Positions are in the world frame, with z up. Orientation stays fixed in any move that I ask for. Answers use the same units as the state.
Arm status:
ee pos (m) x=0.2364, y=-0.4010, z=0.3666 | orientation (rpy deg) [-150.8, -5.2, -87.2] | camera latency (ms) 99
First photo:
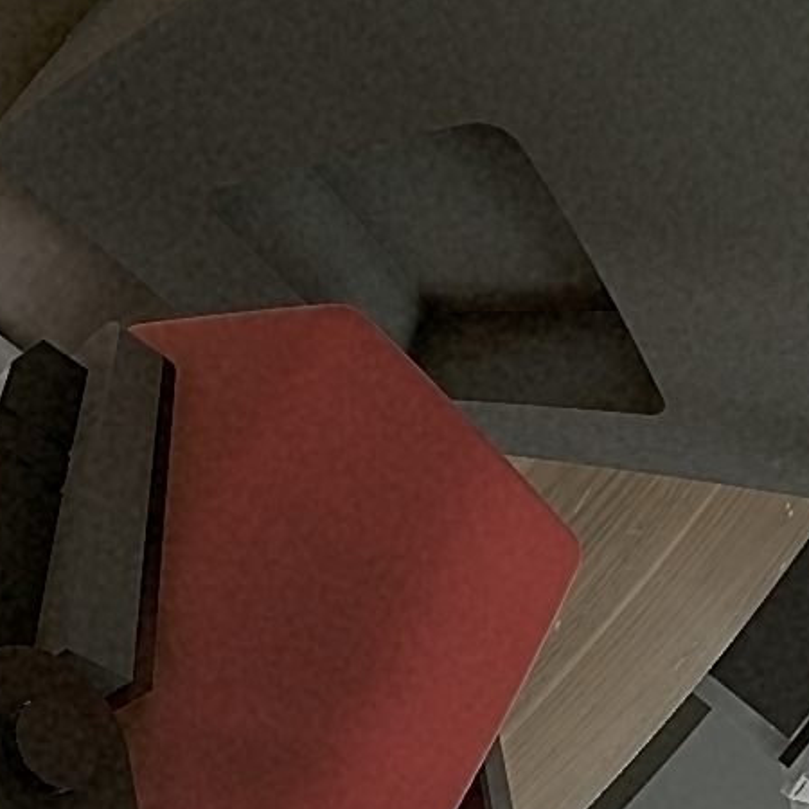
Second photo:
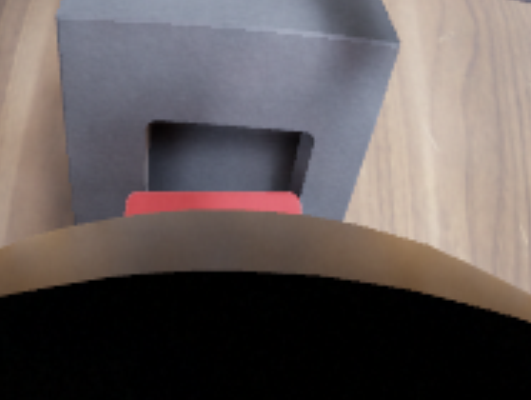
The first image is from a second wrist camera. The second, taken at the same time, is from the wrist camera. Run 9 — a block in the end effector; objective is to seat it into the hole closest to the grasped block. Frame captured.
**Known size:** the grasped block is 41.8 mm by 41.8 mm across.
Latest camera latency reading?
99 ms
